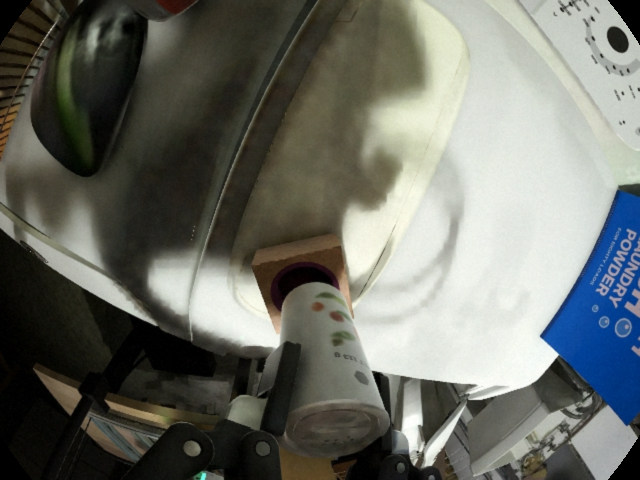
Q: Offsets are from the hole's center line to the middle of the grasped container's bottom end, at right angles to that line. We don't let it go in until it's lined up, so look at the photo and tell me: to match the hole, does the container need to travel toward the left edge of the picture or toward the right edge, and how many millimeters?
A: Toward the left edge, 5.4 mm
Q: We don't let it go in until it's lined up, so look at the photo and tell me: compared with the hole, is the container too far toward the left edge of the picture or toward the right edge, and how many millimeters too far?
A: Toward the right edge, 5.4 mm
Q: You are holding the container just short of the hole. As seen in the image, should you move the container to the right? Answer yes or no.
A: No
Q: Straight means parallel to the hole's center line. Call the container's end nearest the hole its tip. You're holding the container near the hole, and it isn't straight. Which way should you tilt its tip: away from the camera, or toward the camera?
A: toward
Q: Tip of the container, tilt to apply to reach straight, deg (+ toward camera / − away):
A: 3°
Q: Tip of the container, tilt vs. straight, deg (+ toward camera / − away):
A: -3°
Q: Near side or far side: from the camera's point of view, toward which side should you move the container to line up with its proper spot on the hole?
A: Far side
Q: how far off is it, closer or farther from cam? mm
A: closer, 4.9 mm
